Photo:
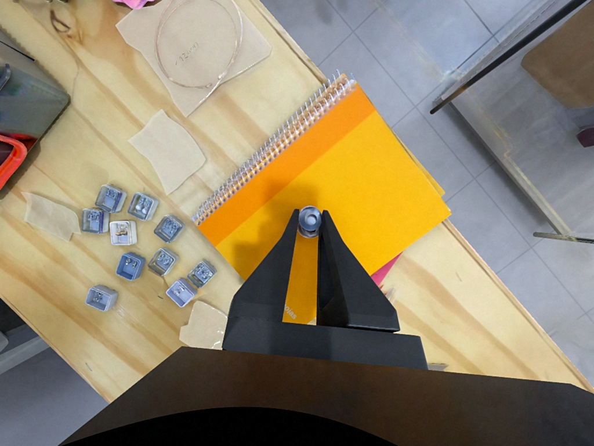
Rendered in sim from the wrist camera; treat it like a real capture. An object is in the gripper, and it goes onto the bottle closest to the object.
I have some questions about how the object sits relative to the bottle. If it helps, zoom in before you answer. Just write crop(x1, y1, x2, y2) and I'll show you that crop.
crop(250, 150, 350, 250)
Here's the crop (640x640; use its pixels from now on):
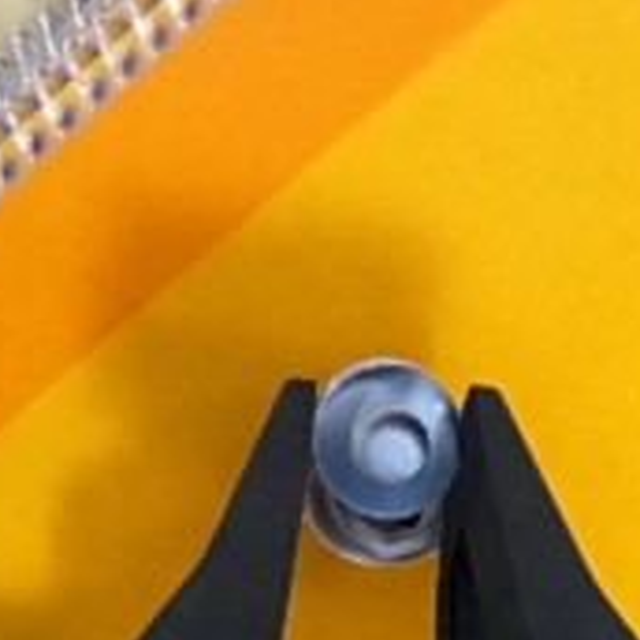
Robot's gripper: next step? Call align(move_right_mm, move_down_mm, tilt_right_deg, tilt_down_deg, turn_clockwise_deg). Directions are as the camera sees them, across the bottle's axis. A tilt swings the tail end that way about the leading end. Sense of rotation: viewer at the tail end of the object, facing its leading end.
align(1.1, 7.6, -2, 1, 0)
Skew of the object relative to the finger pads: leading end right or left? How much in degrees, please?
1 degree right
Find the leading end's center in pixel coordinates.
x=383, y=435
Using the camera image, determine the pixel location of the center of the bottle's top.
x=392, y=501
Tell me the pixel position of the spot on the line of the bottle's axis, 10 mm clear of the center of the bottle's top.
x=395, y=513
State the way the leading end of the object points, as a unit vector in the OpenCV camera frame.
[0.01, -0.08, 1.00]
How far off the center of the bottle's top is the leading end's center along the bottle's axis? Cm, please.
Can't tell exactly from nearly end-on: about 0.00 to 1.40 cm. A side view would settle it.
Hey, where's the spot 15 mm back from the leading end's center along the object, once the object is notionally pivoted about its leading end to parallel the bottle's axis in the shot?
x=387, y=446
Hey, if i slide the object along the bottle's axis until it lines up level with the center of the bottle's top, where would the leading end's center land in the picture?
x=383, y=434
